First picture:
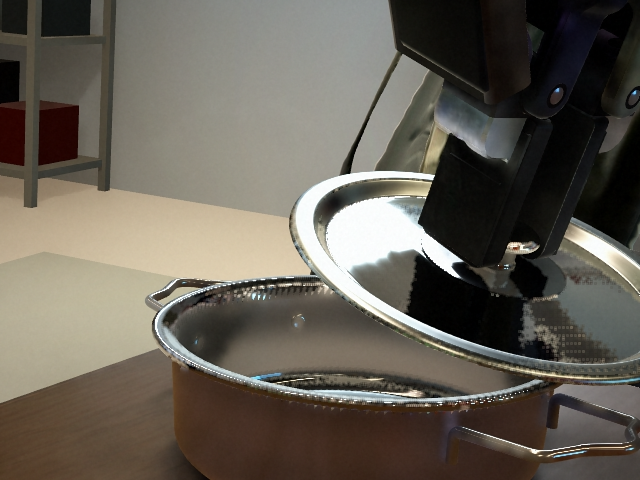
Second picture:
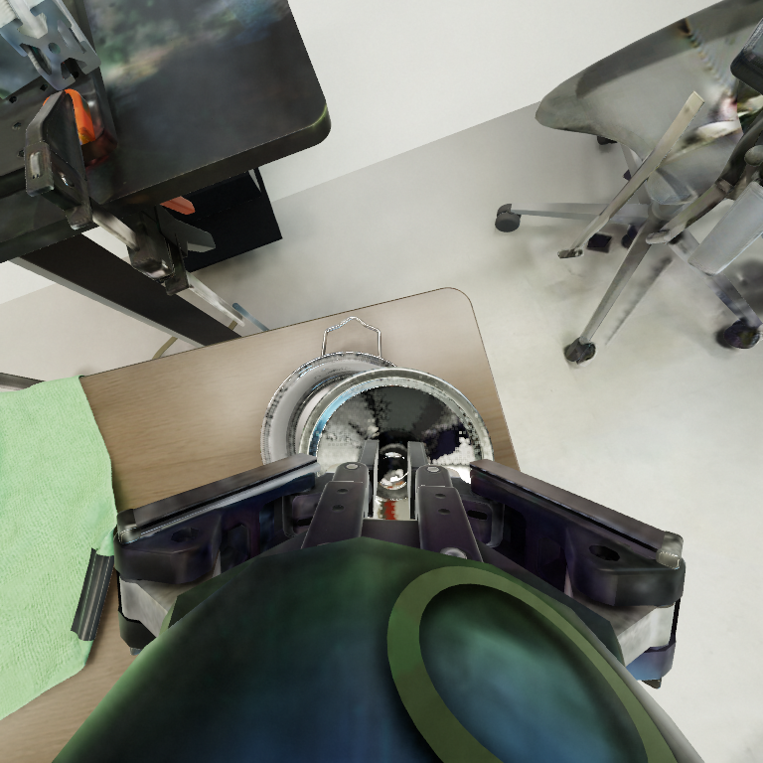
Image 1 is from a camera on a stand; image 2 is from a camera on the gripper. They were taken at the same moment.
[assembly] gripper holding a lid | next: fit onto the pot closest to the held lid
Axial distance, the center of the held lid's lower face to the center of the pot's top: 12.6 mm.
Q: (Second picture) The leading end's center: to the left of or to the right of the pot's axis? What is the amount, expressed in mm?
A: Right, 27.4 mm
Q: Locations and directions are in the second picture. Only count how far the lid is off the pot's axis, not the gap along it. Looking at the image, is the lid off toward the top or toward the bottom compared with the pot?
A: It's off toward the bottom of the image.
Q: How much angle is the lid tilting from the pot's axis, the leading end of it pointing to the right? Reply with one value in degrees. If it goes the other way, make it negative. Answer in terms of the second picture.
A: +1
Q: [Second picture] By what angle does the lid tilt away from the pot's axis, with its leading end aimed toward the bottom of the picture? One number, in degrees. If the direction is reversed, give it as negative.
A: -16
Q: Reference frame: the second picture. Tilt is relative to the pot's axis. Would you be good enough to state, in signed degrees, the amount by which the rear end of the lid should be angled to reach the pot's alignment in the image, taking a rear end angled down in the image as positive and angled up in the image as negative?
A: -16°
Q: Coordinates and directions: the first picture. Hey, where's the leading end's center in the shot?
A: [488, 274]
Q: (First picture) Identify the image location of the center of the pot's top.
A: [365, 329]
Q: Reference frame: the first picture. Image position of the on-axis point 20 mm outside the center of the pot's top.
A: [371, 246]
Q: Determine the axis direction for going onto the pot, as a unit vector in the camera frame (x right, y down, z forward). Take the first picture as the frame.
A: [-0.06, 0.97, 0.22]
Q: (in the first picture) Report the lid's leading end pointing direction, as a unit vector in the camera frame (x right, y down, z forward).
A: [-0.24, 0.88, 0.42]
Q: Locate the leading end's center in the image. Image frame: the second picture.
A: [393, 463]
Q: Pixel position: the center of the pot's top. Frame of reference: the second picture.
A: [346, 436]
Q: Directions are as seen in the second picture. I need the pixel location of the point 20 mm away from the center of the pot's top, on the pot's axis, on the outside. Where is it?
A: [338, 436]
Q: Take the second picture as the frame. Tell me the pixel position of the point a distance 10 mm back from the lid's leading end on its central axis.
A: [392, 470]
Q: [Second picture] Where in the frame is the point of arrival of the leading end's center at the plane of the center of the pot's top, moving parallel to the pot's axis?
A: [394, 461]
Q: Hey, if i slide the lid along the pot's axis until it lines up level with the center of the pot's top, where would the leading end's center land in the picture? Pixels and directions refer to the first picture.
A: [483, 324]
